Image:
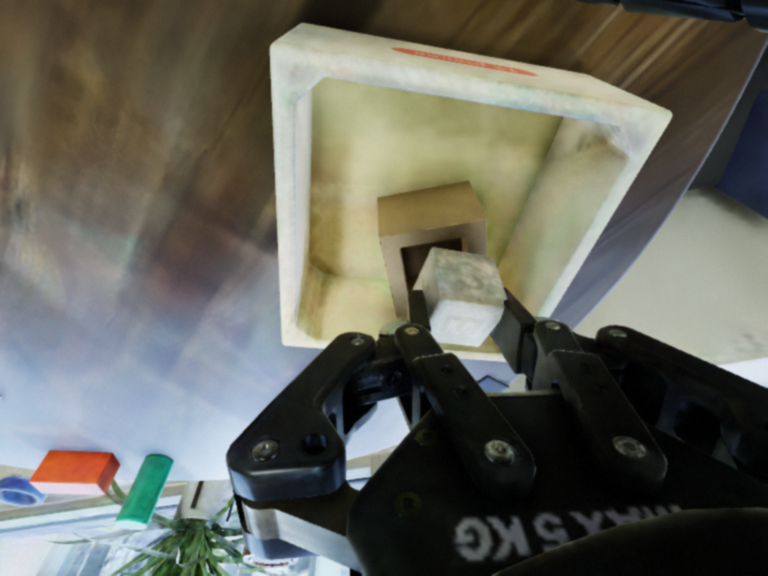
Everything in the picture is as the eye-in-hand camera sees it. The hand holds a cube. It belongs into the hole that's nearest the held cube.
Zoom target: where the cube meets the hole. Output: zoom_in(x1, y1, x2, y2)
zoom_in(350, 190, 530, 370)
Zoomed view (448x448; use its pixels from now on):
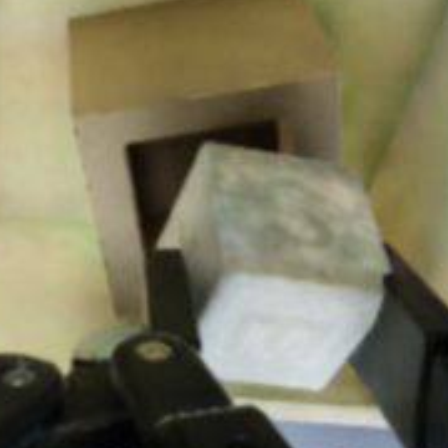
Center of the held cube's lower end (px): (251, 208)
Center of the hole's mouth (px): (214, 197)
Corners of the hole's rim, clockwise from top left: (121, 144), (292, 115), (298, 244), (145, 268)
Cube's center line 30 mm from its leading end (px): (278, 336)
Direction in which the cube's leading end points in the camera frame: [-0.03, -0.75, 0.66]
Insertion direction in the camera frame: [-0.03, -0.65, 0.76]
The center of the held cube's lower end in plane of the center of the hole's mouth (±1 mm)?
No
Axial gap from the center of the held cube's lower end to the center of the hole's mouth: 6.1 mm
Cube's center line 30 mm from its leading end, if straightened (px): (281, 320)
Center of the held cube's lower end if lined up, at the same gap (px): (218, 216)
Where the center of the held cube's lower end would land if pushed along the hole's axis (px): (246, 189)
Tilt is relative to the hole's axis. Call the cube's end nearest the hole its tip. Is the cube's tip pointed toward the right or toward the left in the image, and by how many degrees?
Toward the right, 2°
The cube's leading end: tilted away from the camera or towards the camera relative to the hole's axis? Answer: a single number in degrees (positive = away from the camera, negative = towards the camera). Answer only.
-8
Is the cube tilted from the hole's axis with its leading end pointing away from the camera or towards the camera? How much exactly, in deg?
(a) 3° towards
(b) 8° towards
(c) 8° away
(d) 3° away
b
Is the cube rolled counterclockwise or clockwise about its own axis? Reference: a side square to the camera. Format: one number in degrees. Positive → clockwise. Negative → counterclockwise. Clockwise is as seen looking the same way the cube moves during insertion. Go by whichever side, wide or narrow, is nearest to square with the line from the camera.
30
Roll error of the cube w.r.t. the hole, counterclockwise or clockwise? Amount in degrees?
Clockwise, 24°
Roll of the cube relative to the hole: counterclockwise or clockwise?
Clockwise
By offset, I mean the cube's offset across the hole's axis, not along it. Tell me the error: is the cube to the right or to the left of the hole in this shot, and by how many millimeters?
To the right, 6.3 millimeters
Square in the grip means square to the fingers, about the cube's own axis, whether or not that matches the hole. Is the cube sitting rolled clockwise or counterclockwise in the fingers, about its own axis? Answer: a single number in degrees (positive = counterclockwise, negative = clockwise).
-14
